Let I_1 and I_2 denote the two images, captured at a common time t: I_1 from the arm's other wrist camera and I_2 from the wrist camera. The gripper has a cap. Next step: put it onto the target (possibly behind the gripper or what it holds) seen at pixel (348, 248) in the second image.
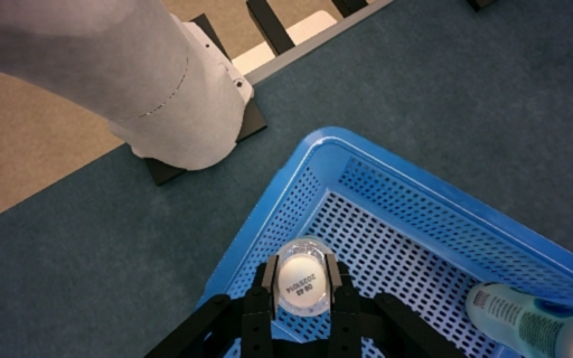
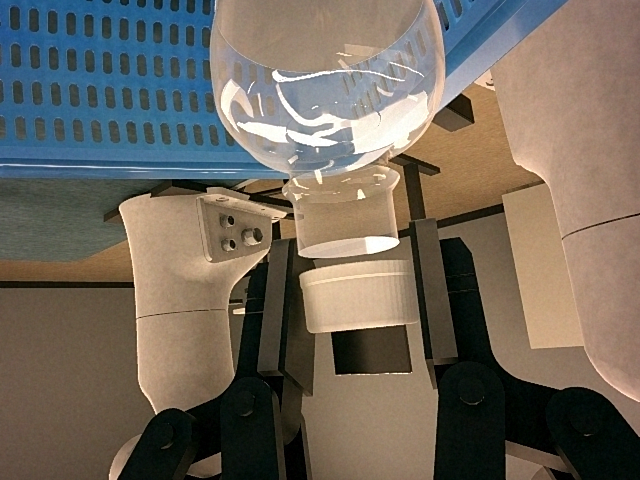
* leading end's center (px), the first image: [302, 277]
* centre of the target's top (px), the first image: [303, 288]
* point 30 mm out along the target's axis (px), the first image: [301, 300]
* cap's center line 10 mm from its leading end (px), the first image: [301, 280]
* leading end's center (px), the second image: [357, 270]
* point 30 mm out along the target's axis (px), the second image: [363, 373]
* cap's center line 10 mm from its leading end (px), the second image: [361, 308]
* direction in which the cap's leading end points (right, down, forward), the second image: [-0.10, -0.98, 0.19]
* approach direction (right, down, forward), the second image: [-0.11, -0.98, 0.19]
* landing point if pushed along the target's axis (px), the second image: [355, 252]
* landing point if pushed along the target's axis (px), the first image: [302, 275]

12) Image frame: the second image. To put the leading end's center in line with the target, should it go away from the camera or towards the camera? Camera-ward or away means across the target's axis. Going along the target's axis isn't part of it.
towards

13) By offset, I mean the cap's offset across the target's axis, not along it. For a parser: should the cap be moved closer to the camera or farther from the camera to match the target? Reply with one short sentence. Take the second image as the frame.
It should be moved closer to the camera.

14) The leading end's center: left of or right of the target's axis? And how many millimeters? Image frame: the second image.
1.6 mm right

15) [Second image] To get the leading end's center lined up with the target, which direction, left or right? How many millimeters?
1.6 mm left

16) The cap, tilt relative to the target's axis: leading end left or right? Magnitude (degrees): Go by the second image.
0.5° right

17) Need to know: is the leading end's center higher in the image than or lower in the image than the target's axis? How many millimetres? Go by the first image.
7.9 mm higher

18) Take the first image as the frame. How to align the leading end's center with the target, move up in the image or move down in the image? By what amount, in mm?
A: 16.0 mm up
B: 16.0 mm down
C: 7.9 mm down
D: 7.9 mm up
C

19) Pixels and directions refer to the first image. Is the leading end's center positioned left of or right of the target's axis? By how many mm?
0.5 mm left
